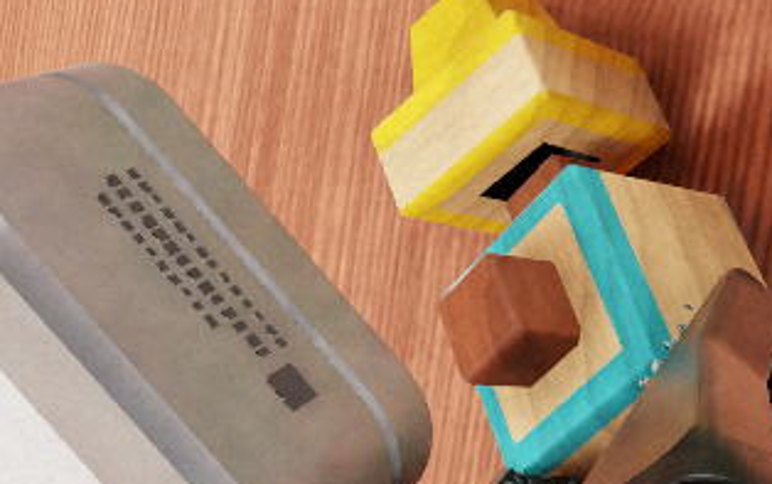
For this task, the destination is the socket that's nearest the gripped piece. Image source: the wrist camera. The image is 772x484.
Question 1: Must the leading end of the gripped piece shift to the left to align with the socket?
Yes

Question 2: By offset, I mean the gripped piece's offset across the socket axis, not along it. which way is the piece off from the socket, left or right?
right

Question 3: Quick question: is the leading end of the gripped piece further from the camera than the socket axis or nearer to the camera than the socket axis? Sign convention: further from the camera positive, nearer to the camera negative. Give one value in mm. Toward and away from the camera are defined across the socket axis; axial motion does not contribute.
-0.2

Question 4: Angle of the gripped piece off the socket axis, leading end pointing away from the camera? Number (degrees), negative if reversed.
5

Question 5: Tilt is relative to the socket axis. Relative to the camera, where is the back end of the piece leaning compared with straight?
Toward the camera

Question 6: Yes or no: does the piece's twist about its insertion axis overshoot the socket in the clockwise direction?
No

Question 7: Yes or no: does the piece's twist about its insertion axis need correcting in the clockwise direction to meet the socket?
Yes

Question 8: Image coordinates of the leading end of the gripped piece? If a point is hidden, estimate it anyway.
(557, 181)

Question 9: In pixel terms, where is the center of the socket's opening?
(541, 177)

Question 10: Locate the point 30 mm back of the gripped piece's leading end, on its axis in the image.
(628, 349)

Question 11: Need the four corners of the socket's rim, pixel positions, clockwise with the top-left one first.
(478, 196), (543, 142), (603, 159), (539, 209)

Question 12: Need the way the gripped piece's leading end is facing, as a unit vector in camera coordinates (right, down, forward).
[-0.37, -0.83, 0.42]

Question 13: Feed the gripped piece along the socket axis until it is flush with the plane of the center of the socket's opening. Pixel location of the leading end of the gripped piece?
(553, 171)

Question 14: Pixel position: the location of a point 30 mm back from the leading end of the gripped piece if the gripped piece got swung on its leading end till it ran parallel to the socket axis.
(631, 355)
